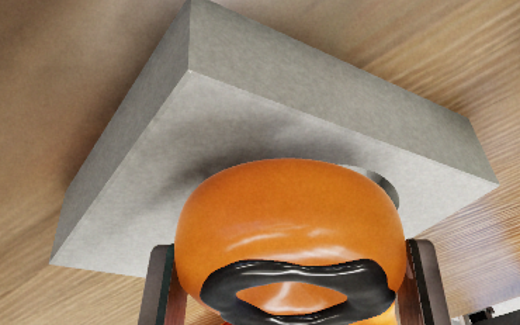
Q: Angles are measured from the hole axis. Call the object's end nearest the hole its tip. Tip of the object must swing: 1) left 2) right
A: 1
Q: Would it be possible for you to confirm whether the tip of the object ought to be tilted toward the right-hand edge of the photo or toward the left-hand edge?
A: It ought to be tilted toward the left-hand edge.
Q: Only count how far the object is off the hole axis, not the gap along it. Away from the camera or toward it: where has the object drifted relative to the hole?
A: Toward it
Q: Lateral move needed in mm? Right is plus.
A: 5.4 mm
